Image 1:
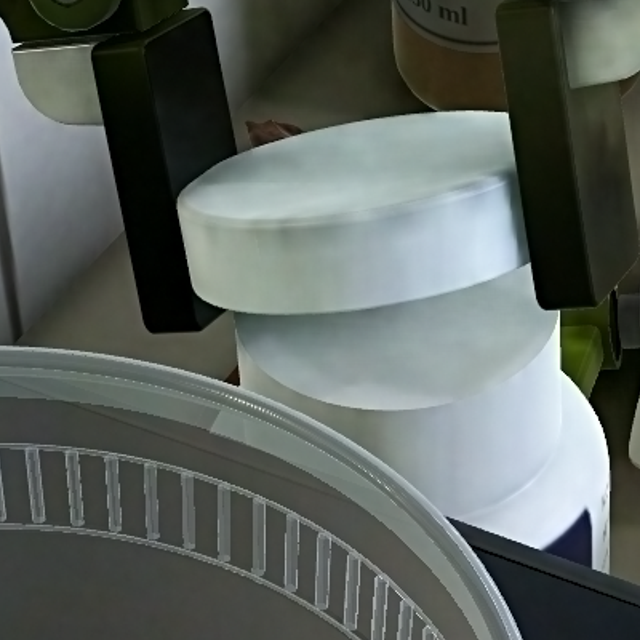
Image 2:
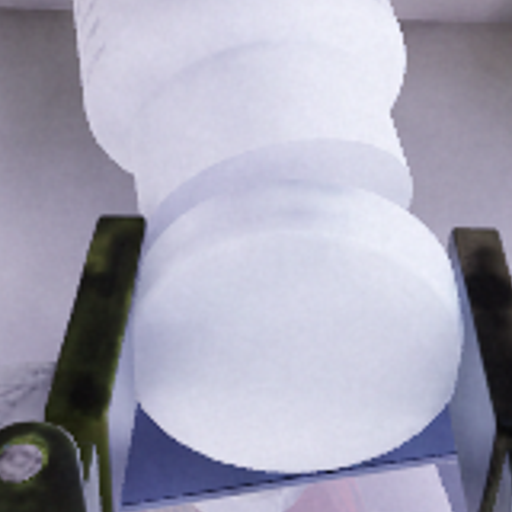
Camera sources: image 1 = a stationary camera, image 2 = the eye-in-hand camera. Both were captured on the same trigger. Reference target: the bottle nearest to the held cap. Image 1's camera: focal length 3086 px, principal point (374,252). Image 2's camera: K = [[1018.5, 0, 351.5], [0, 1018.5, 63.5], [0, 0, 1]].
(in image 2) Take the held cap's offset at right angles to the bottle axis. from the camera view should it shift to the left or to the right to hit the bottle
to the right

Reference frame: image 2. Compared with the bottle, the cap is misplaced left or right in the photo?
Left

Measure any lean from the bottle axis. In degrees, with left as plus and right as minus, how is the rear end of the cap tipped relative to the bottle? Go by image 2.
+10°

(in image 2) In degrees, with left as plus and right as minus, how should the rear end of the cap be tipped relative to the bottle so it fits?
-10°

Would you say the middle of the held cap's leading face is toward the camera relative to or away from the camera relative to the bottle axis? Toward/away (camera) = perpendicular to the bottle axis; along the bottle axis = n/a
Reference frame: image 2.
away

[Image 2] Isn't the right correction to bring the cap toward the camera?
Yes

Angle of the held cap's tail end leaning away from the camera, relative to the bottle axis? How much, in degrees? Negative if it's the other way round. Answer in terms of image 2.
-20

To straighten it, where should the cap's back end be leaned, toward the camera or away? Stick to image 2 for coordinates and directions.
It should be leaned away from the camera.
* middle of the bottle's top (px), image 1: (396,304)
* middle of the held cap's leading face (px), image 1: (381,253)
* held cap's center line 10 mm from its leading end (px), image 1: (367,174)
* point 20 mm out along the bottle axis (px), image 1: (390,174)
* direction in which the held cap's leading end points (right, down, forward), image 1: [0.17, 0.95, 0.27]
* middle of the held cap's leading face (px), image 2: (296,305)
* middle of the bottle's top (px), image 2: (282,221)
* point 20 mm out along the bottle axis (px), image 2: (312,344)
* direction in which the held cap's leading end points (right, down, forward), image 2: [-0.04, -0.52, 0.85]
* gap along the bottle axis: 11 mm
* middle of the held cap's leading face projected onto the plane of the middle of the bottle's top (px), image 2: (280,238)
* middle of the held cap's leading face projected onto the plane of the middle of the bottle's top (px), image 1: (385,326)

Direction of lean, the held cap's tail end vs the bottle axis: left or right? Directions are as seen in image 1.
left

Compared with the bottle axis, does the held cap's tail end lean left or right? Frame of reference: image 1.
left
